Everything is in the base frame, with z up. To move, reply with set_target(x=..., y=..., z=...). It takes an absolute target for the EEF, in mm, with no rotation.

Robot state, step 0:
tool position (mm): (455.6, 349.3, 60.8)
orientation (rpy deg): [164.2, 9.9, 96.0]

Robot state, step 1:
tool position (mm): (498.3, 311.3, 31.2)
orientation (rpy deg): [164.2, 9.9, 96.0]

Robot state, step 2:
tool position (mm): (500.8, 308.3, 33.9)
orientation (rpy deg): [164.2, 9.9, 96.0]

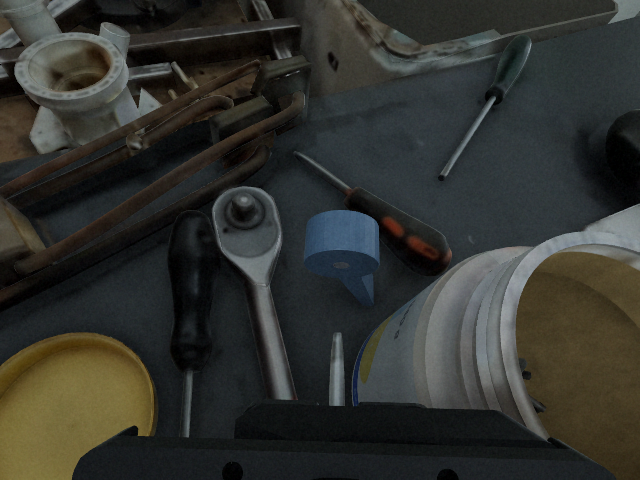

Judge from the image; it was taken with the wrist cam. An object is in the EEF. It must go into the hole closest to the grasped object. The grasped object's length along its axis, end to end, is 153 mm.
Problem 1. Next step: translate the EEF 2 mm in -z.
set_target(x=500.8, y=308.3, z=31.9)
